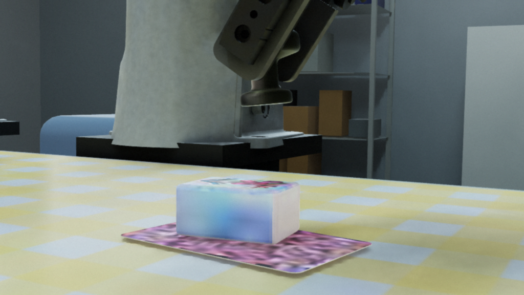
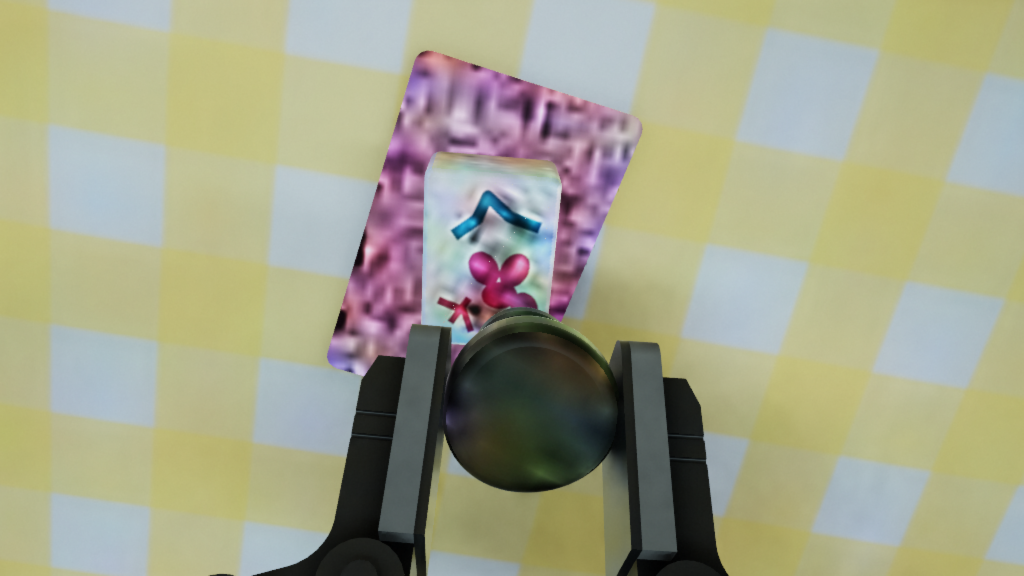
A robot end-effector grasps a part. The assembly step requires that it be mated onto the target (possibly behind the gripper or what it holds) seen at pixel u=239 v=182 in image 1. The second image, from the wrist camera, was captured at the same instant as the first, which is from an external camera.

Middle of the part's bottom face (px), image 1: (266, 104)
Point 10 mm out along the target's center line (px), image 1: (239, 158)
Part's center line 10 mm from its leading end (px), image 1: (264, 79)
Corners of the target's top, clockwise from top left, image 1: (174, 184), (209, 175), (301, 181), (276, 191)
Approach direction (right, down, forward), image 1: [-0.01, 1.00, 0.08]
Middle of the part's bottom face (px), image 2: (524, 356)
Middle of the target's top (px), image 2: (488, 263)
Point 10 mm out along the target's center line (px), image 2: (487, 278)
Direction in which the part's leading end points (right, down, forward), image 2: [-0.01, -0.25, 0.97]
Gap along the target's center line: 31.5 mm
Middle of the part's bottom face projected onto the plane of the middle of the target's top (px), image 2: (520, 298)
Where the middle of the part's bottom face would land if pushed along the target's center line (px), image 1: (265, 181)
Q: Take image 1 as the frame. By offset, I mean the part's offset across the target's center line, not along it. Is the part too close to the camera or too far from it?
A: Too far
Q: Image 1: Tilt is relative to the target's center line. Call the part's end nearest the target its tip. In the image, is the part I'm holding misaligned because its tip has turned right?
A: Yes
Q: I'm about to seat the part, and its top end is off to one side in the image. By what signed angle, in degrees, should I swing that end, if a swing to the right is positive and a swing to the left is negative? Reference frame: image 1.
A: 6°
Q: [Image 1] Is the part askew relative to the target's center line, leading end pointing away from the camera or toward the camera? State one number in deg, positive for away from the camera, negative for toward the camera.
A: -2
